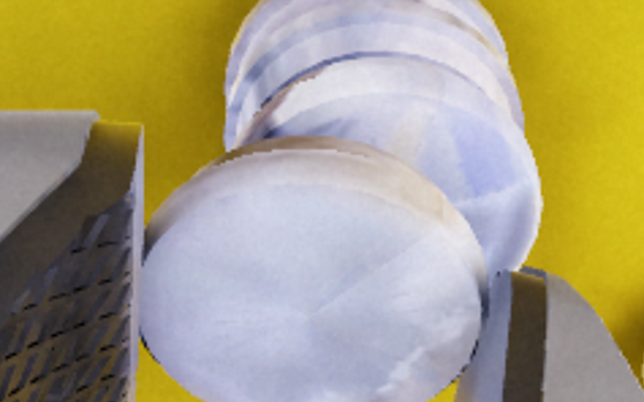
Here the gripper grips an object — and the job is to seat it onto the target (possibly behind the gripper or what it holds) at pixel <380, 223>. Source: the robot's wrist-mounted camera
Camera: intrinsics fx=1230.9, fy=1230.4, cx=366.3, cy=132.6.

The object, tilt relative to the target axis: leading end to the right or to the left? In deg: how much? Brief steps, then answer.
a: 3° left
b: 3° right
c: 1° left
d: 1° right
Leading end at [313, 255]
10 mm back along its center line: [305, 353]
If it were straight, that would be at [311, 349]
The difference has a component of 6.6 px to the left
At about 14.43 px/mm, that's 6.6 / 14.43 = 0.5 mm
Its rear end leans asin(0.5 / 10) = 3° that way, so its leading end points to the right
Answer: b

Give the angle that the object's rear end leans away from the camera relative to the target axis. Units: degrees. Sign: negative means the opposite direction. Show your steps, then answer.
Leading end at [313, 255]
10 mm back along its center line: [305, 353]
If it were straight, that would be at [311, 349]
The difference has a component of 3.9 px further from the camera
At about 10.42 px/mm, that's 3.9 / 10.42 = 0.4 mm
Its rear end leans asin(0.4 / 10) = 2° that way, so its leading end points nearer to the camera
Answer: 2

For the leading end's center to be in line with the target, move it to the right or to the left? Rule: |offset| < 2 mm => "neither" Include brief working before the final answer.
Leading end at [313, 255], target at [380, 223]
Gap along the axis ≈ 4.9 mm
Pushed straight on, it lands at [314, 215]
Its miss has a component of 66.0 px to the left
Scale that way ≈ 12.58 px/mm
Offset = 66.0 / 12.58 = 5.2 mm
Answer: right

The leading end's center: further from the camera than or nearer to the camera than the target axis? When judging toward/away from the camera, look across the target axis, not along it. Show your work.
Leading end at [313, 255], target at [380, 223]
Gap along the axis ≈ 4.9 mm
Pushed straight on, it lands at [314, 215]
Its miss has a component of 9.3 px nearer to the camera
Scale that way ≈ 9.85 px/mm
Offset = 9.3 / 9.85 = 0.9 mm
Answer: nearer

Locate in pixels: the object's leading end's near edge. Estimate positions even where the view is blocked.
[308, 131]

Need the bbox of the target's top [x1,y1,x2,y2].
[217, 86, 542, 341]

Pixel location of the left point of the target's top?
[216, 226]

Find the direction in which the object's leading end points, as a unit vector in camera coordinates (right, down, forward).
[0.02, -0.60, 0.80]

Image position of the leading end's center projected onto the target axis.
[382, 263]

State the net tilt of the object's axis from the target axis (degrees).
3°
